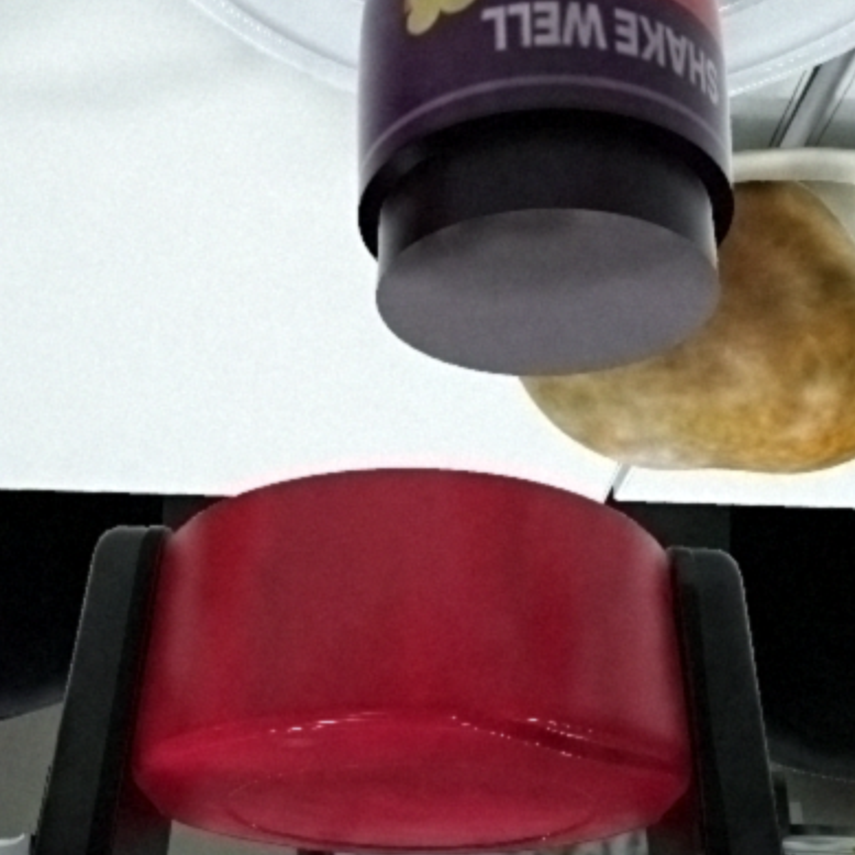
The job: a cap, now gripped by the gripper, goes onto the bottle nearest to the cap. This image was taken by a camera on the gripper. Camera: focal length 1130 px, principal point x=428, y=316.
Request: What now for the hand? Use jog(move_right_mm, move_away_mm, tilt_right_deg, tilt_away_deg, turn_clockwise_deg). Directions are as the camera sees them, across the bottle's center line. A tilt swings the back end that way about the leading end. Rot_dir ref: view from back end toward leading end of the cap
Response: jog(14.5, 12.2, -1, 7, 0)
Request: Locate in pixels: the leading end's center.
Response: x=415, y=584
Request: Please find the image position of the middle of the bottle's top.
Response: x=545, y=304
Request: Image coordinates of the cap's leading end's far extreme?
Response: x=427, y=667
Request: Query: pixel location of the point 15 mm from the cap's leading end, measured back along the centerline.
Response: x=412, y=741
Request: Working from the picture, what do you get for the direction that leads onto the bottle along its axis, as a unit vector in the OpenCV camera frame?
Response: [0.02, -0.88, 0.47]
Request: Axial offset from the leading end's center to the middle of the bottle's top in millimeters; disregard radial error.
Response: 38 mm
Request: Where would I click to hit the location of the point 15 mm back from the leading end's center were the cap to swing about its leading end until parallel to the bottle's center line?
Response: x=411, y=745
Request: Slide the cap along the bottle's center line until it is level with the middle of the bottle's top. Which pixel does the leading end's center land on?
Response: x=423, y=253
